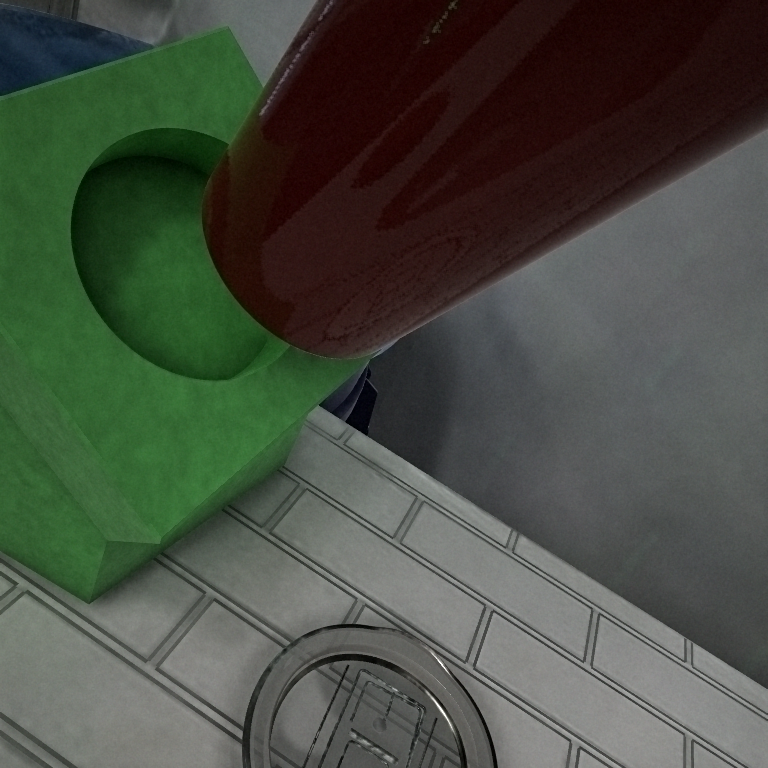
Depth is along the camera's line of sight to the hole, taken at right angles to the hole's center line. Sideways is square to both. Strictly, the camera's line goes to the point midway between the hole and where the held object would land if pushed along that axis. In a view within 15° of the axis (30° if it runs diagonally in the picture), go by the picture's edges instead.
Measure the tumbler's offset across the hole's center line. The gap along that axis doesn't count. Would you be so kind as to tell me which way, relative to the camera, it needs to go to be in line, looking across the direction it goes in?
Toward the camera
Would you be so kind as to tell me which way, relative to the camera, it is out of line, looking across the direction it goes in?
Away from the camera
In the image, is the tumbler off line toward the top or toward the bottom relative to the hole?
Toward the bottom
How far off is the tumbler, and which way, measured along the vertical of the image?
14 mm toward the bottom
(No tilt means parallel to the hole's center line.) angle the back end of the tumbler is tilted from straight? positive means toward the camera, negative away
-7°
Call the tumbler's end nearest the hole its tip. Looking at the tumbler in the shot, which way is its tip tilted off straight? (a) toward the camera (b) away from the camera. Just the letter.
a
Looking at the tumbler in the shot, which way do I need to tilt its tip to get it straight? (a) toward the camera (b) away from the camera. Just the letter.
b
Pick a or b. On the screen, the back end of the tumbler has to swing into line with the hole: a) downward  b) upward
a
